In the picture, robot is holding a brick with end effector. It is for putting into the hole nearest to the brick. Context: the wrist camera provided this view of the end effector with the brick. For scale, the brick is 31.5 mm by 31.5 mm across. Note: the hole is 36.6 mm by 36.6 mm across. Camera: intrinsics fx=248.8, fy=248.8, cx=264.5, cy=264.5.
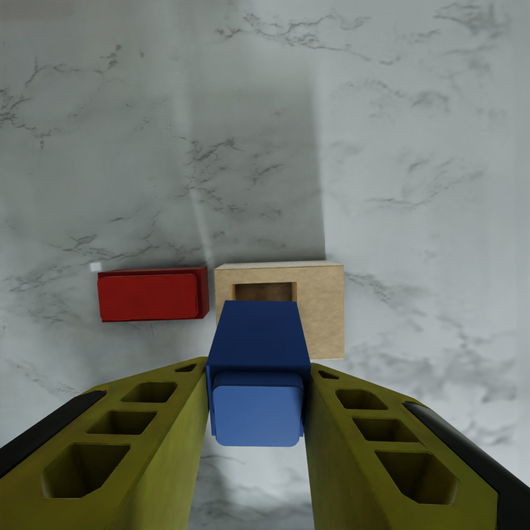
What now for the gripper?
Swing the brick's rear end 17° towards the camera, pivoting on its leading end. Turn it 3° counterclockwise, as seen from its rear end. Move the brick 1.8 mm right. Then slide it straight in.

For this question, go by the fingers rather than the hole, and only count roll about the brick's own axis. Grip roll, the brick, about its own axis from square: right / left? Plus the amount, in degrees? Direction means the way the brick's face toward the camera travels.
Left, 1°

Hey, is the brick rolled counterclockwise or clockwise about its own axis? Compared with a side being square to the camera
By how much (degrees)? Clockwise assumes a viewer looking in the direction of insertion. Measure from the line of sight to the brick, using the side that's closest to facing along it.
Counterclockwise, 1°

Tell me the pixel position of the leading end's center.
[260, 330]

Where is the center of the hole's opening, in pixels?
[264, 316]

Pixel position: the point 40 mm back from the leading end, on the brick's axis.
[257, 408]

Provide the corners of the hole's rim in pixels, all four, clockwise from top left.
[229, 284], [296, 281], [298, 347], [232, 349]

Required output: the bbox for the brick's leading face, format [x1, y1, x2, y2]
[224, 299, 296, 358]

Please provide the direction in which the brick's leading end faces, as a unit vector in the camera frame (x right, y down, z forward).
[0.00, -0.37, 0.93]

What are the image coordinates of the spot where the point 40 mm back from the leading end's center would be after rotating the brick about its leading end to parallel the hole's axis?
[258, 376]

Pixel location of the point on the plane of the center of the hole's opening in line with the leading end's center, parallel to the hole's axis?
[260, 317]
